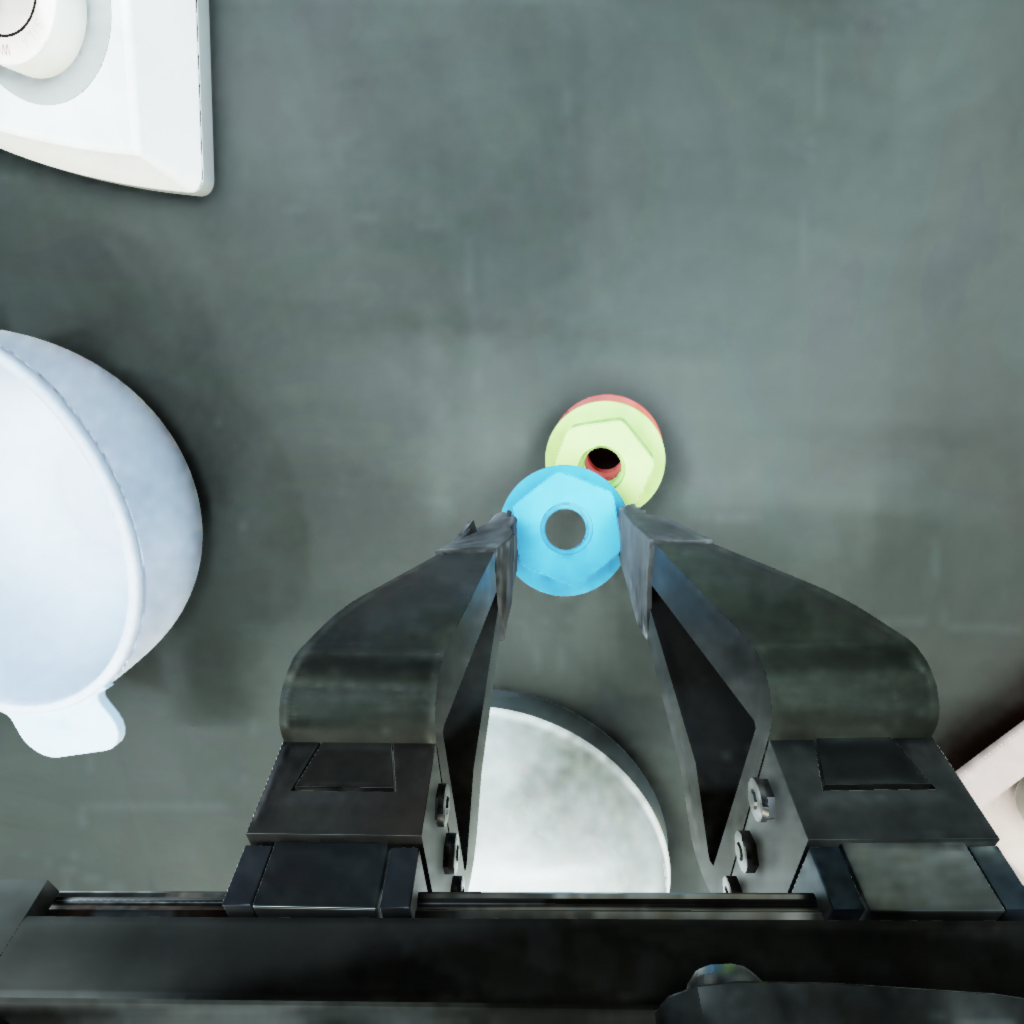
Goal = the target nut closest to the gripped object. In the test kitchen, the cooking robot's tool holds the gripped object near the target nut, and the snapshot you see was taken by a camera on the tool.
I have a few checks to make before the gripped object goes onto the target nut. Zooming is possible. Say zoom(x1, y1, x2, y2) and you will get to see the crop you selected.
zoom(420, 380, 700, 660)
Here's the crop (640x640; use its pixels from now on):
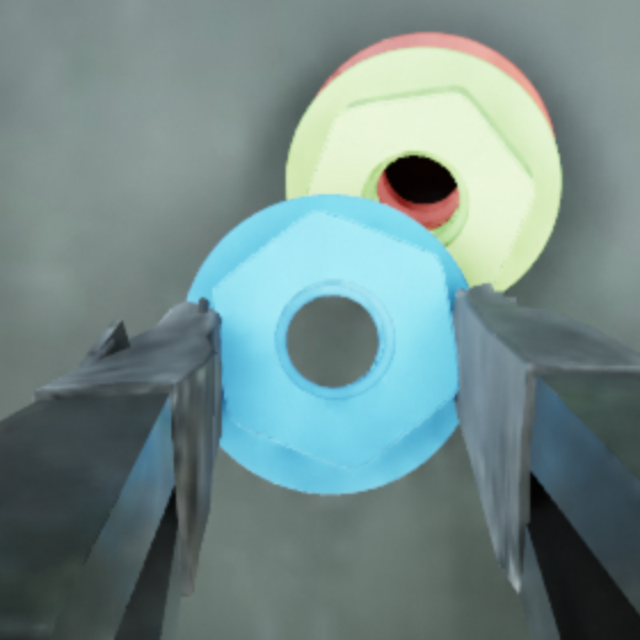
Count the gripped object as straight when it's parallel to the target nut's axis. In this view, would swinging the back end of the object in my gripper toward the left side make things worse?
No
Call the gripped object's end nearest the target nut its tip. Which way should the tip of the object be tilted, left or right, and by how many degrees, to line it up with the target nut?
Right, 2 degrees
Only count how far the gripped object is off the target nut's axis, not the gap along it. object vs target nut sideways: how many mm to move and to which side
3.5 mm, right
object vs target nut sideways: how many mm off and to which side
3.5 mm, left
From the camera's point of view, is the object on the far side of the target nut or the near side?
The far side
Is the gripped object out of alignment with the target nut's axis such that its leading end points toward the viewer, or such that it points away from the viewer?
away
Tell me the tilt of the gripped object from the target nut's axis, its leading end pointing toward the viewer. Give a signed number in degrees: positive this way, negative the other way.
-22
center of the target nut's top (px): (414, 205)
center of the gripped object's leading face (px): (329, 343)
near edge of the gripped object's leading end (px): (380, 204)
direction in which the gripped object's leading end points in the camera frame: [0.04, 0.06, 1.00]
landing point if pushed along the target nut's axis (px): (339, 320)
